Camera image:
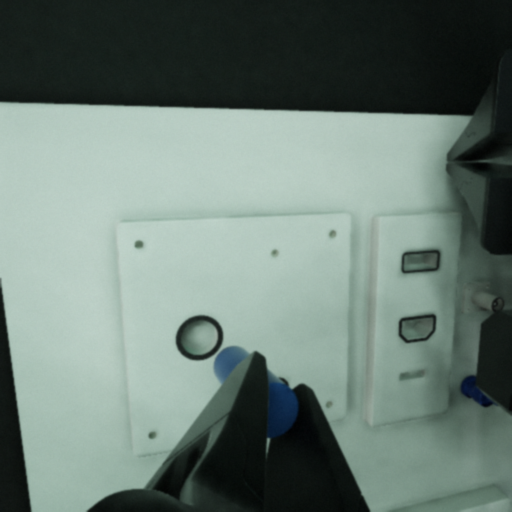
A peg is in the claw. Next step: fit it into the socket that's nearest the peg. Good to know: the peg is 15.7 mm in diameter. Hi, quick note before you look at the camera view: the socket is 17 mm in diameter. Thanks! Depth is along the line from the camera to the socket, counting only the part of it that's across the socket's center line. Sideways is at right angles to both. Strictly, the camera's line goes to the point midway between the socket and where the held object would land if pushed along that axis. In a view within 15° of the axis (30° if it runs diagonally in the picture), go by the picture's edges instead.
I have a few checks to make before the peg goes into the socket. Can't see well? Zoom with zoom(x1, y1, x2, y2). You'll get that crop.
zoom(110, 250, 330, 470)
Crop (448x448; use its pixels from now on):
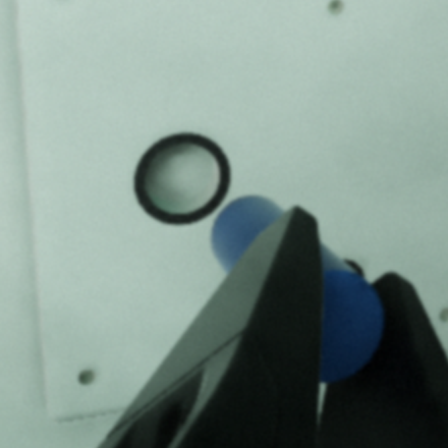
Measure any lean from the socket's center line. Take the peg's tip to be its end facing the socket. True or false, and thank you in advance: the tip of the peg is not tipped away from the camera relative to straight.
False
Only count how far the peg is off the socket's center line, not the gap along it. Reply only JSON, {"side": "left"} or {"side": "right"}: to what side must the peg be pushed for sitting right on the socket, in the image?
{"side": "left"}
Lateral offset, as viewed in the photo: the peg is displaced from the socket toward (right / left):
Right
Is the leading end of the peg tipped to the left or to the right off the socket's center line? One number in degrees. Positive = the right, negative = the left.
-5
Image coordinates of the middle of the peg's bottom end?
(250, 235)
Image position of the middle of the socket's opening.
(182, 179)
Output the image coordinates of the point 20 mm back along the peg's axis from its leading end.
(277, 265)
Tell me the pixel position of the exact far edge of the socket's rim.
(197, 211)
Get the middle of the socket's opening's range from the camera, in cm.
19.8 cm
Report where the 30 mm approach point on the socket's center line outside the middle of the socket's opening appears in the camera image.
(204, 235)
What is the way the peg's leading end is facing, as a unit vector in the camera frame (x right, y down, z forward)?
[-0.29, -0.01, 0.96]
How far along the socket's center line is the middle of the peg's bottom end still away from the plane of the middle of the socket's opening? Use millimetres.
32.4 mm
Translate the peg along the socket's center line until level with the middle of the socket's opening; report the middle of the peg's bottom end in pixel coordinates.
(219, 175)
